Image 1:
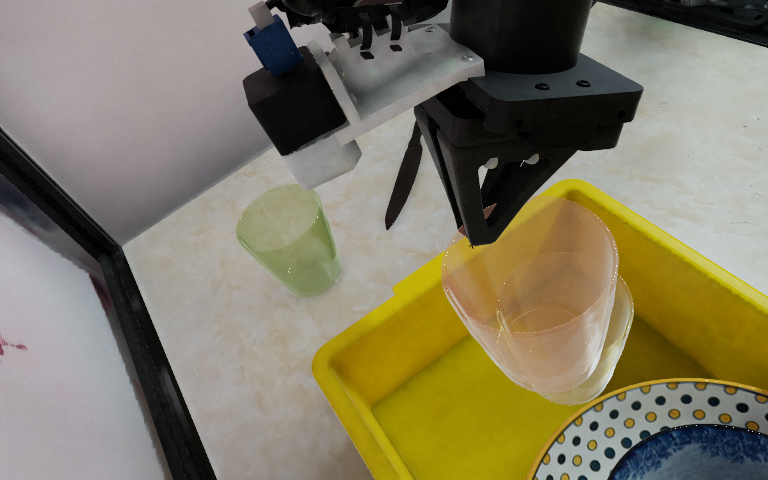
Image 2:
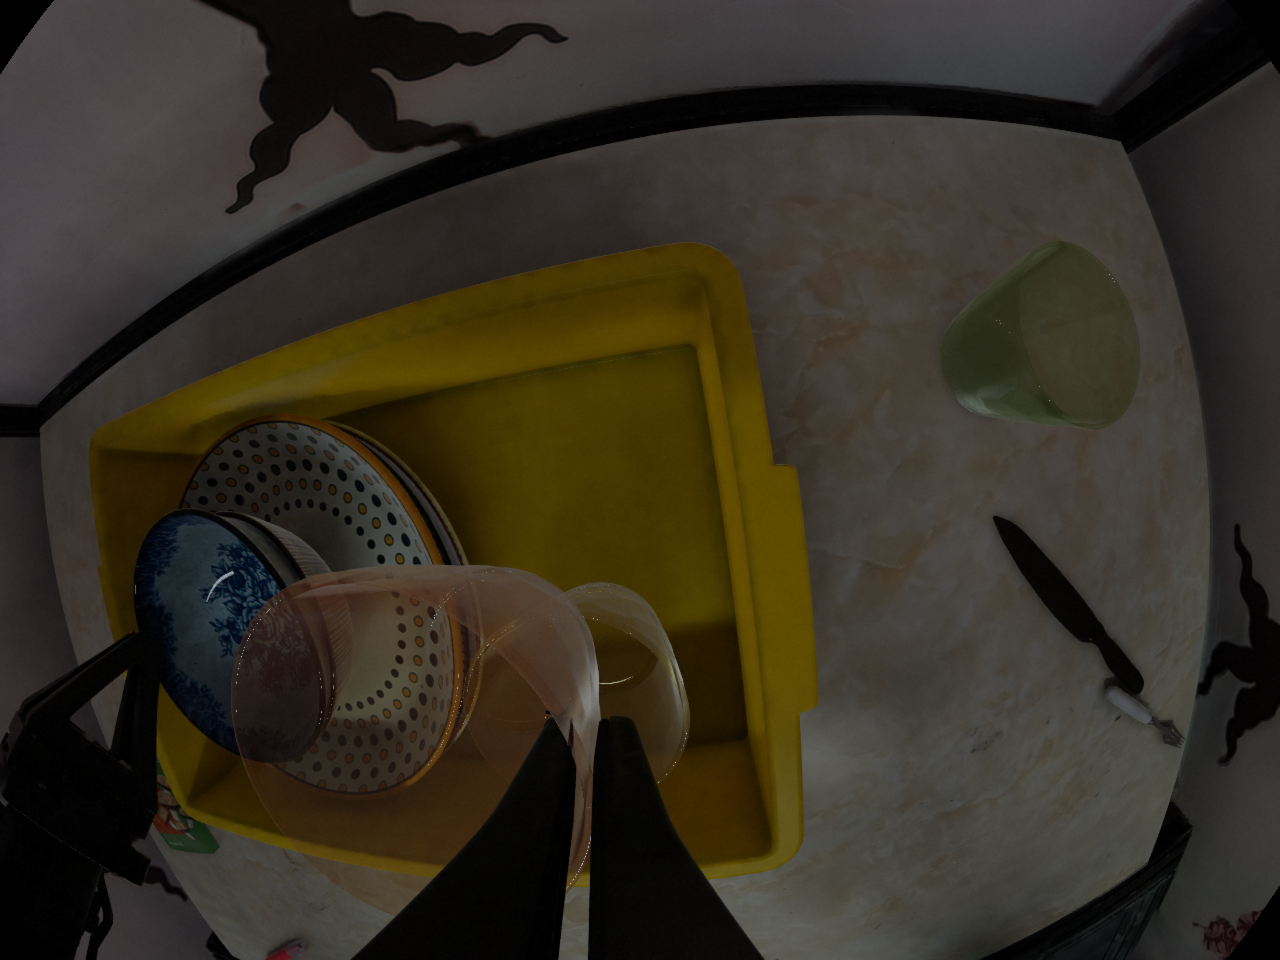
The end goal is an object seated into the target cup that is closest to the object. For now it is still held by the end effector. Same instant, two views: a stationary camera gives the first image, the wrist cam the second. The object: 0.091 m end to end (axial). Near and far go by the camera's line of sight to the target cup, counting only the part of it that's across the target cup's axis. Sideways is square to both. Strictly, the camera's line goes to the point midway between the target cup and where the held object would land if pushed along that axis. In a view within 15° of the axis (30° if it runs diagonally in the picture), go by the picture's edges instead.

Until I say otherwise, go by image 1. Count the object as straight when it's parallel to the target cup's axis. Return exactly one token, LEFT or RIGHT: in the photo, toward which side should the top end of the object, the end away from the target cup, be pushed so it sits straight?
RIGHT
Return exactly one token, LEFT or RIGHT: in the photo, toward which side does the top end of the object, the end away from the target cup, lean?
LEFT
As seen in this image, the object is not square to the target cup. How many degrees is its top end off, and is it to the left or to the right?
3 degrees, to the left
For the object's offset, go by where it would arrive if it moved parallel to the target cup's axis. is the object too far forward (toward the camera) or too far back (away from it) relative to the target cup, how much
too far forward, 31.5 mm
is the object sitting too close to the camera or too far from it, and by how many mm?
too close to the camera, 31.5 mm
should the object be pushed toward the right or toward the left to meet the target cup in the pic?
toward the right
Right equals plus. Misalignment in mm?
-11.6 mm
